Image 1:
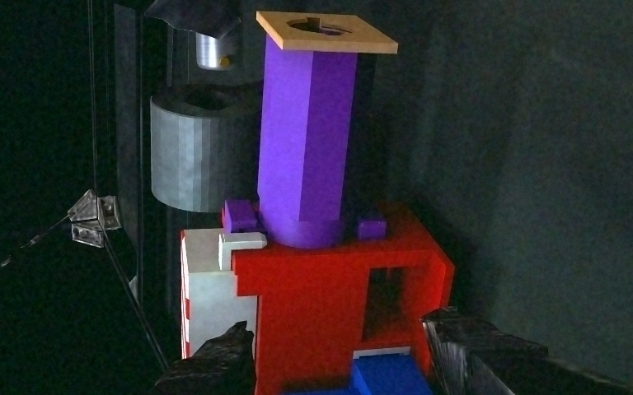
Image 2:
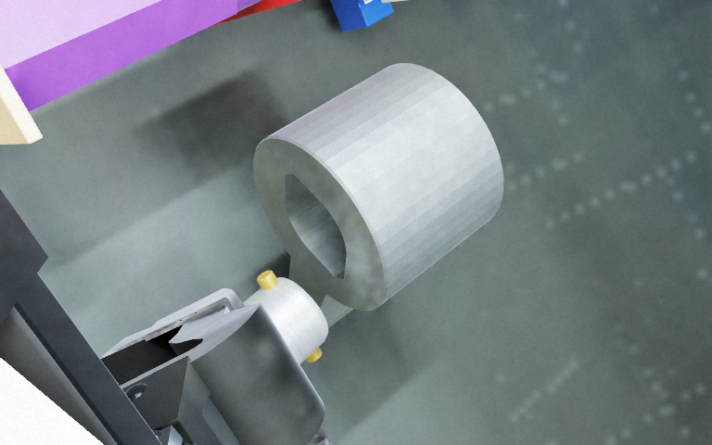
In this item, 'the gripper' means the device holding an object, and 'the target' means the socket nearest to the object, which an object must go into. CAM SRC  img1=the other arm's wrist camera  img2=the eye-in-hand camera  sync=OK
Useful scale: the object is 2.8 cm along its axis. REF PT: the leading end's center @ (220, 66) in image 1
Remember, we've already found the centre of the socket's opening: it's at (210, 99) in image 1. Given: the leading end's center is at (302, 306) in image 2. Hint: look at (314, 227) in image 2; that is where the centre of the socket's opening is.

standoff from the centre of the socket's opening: 9.1 mm
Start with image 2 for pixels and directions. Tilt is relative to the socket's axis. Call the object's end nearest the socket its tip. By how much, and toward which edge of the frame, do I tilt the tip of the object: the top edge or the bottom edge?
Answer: 5° toward the bottom edge
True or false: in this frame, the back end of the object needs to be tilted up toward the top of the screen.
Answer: True
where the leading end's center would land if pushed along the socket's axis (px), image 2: (330, 285)
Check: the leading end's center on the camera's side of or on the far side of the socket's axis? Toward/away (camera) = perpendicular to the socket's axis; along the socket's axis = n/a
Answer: far side
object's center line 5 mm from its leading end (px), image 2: (287, 319)
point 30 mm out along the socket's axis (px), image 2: (207, 299)
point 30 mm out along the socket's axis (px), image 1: (211, 24)
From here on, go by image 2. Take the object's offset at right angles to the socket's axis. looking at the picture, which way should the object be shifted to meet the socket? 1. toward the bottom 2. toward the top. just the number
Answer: 2
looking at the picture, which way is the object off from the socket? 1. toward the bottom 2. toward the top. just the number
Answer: 1
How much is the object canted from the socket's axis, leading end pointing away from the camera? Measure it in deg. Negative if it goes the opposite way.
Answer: 0
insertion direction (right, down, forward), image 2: [0.73, -0.51, 0.45]
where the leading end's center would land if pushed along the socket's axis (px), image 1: (219, 87)
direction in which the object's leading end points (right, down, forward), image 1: [-0.03, 0.93, 0.36]
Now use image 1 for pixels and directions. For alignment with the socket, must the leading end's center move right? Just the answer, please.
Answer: no
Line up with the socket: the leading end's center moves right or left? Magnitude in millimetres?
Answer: 3.9 mm left
